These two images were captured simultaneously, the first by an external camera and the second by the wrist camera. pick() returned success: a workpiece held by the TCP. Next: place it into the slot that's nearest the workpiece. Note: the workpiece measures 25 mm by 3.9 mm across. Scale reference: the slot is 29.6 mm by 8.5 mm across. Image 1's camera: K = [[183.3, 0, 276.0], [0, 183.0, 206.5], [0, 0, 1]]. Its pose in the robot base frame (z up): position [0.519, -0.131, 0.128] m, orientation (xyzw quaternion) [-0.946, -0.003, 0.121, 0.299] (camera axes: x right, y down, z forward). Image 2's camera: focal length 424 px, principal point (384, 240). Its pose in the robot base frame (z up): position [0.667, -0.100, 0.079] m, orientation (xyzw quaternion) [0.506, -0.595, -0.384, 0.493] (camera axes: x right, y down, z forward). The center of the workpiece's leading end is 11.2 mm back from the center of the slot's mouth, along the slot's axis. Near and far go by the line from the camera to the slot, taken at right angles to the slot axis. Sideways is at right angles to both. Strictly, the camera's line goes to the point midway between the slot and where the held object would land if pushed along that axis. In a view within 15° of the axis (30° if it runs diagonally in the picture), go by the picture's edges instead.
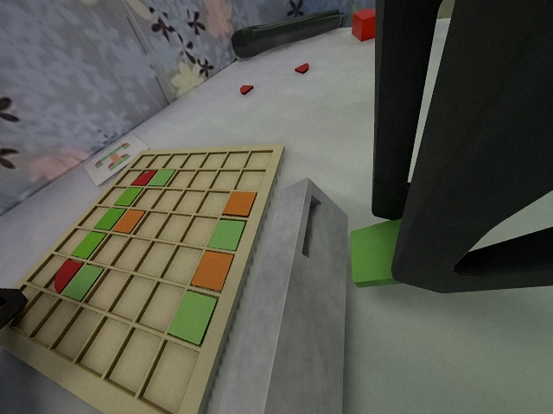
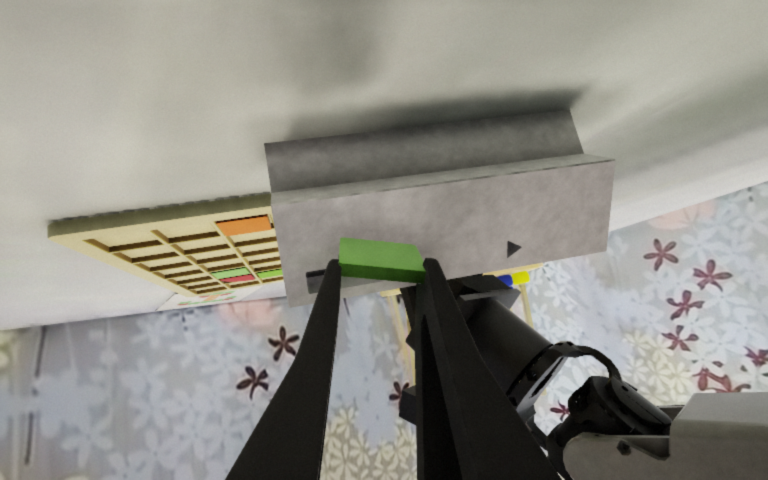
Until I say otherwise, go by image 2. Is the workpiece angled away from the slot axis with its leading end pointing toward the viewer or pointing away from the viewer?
Away
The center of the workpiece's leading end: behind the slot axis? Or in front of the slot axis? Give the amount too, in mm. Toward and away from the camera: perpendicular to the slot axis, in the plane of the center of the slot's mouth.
In front, 9.8 mm
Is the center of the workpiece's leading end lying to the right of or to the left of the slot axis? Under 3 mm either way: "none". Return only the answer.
Right
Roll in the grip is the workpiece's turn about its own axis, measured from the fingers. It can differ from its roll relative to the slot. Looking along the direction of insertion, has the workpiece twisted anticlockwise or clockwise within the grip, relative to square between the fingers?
clockwise
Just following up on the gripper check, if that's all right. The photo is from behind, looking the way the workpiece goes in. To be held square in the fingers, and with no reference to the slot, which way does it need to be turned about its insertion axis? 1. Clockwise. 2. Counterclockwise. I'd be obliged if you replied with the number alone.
2
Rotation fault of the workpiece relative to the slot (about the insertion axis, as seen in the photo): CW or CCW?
CW
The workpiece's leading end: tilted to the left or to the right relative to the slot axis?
Right
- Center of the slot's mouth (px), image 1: (313, 225)
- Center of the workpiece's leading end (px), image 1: (353, 256)
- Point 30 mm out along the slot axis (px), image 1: (387, 208)
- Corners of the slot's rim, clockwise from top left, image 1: (311, 194), (322, 203), (314, 261), (301, 253)
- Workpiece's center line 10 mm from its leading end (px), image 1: (379, 251)
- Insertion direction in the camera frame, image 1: [-0.68, 0.25, 0.69]
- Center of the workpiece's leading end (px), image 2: (377, 246)
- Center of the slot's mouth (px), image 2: (348, 276)
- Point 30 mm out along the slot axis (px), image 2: (363, 315)
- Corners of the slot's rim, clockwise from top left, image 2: (305, 272), (387, 258), (388, 280), (308, 294)
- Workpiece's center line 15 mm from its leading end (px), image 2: (380, 261)
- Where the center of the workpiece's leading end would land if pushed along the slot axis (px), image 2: (370, 236)
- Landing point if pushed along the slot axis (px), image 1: (329, 258)
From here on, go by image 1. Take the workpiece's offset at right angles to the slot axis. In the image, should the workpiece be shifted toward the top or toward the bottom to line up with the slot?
Toward the top
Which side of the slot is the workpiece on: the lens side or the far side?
the far side
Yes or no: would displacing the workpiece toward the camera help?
Yes
